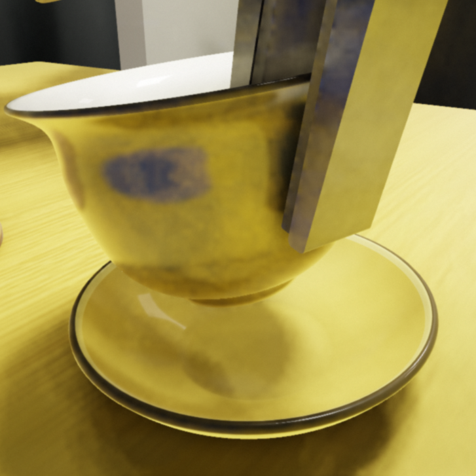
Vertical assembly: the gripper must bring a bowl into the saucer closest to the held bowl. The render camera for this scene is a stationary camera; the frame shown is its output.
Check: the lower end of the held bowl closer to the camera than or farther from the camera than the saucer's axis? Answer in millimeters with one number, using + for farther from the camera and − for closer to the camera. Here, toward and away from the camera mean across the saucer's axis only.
1
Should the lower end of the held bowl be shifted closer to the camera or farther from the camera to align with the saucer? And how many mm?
closer, 1 mm
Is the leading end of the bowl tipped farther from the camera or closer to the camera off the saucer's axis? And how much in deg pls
closer, 2 degrees
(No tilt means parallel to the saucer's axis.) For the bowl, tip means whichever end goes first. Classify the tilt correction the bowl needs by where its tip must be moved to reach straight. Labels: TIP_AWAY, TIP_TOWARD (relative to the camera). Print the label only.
TIP_AWAY
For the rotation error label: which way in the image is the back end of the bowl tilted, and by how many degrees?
Left, 7°
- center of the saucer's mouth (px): [252, 289]
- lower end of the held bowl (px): [238, 273]
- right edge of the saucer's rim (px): [418, 283]
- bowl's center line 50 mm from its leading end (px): [207, 91]
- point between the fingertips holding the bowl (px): [293, 205]
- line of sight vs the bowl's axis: 63 degrees
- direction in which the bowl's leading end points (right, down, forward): [0.15, 0.96, 0.23]
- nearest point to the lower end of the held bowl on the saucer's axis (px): [252, 274]
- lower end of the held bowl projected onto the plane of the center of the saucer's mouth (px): [238, 288]
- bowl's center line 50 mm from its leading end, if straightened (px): [232, 90]
